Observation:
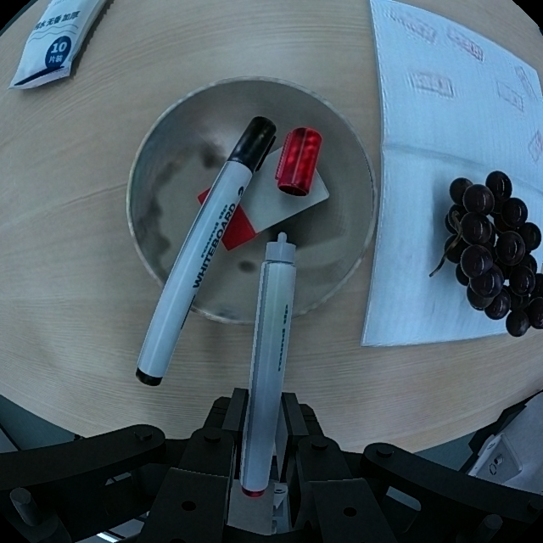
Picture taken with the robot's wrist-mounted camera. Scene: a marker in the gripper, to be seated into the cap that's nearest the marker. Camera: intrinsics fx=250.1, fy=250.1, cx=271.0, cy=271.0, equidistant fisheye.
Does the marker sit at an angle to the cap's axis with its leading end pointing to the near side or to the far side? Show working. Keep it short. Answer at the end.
If it were straight, the marker would be seen about 83° from end-on
It's seen about 78° from end-on
Its back end leans 83 - 78 = 5° to the near side, so its leading end points to the far side
Answer: Far side
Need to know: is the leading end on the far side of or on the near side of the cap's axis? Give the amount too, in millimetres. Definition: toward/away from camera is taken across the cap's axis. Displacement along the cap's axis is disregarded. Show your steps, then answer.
Leading end at [282, 232], cap at [292, 191]
Gap along the axis ≈ 20.5 mm
Pushed straight in, it lands at [295, 184]
Its miss has a component of 6.9 px to the near side
Scale that way ≈ 0.68 px/mm
Offset = 6.9 / 0.68 = 10.1 mm
Answer: Near side, 10.1 mm
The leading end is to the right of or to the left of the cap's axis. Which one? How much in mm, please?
Right, 0.3 mm
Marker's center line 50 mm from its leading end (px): [269, 357]
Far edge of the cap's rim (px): [291, 194]
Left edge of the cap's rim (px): [278, 187]
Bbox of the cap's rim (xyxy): [278, 185, 306, 196]
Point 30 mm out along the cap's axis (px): [275, 255]
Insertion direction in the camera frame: [0.25, -0.97, -0.05]
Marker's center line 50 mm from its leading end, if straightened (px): [252, 350]
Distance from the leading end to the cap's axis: 10.3 mm
